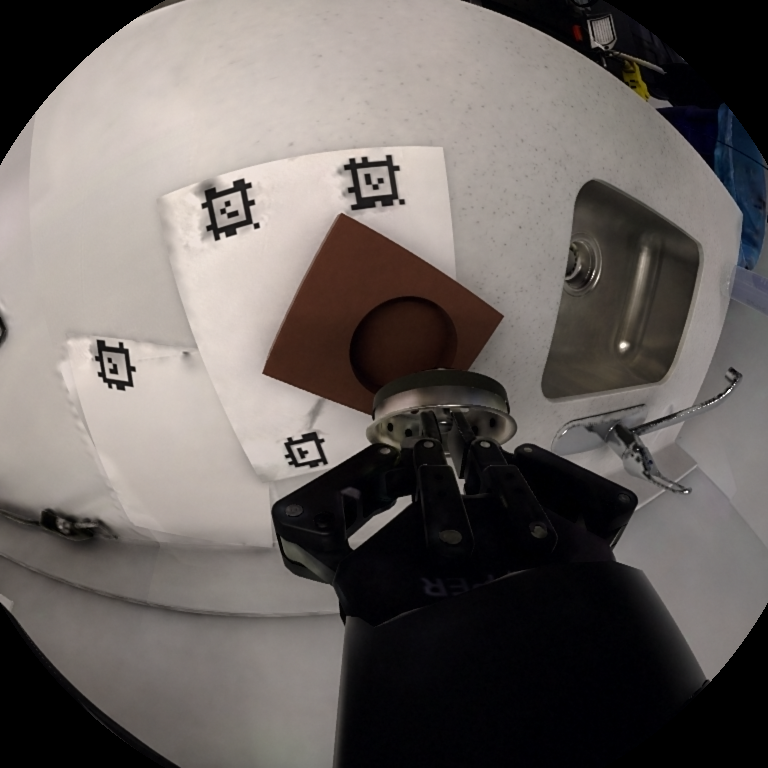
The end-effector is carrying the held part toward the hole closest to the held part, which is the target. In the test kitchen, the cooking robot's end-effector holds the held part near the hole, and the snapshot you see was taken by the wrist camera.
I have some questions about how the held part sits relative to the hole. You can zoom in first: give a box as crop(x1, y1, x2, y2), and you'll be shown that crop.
crop(260, 220, 500, 460)
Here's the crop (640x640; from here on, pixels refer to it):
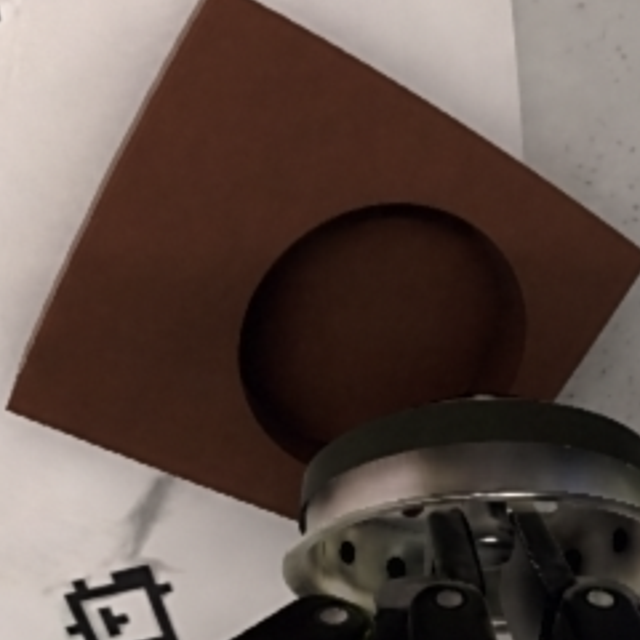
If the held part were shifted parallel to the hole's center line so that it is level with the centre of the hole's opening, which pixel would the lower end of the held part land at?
(419, 362)
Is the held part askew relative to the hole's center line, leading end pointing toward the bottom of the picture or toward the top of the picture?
up
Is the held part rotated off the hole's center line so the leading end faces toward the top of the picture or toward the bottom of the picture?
up
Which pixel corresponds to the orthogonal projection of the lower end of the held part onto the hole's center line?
(443, 431)
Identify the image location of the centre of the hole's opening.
(388, 350)
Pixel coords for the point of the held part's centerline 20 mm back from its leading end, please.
(483, 529)
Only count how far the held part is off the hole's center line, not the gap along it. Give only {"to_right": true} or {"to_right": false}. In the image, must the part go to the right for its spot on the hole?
{"to_right": false}
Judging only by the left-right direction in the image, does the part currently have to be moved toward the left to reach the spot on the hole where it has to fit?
Yes
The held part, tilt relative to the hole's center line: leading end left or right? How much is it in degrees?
13 degrees right
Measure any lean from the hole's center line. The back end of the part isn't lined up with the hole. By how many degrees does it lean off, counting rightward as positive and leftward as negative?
-13°
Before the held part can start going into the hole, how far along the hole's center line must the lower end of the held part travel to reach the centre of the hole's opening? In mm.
43.8 mm
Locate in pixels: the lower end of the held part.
(479, 444)
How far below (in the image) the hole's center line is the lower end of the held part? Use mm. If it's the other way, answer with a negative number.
4.2
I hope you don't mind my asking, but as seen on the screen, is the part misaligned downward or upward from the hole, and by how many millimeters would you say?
Downward, 4.2 mm
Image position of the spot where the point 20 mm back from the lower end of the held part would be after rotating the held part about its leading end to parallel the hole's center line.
(514, 494)
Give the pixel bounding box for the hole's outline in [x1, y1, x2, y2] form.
[238, 203, 525, 477]
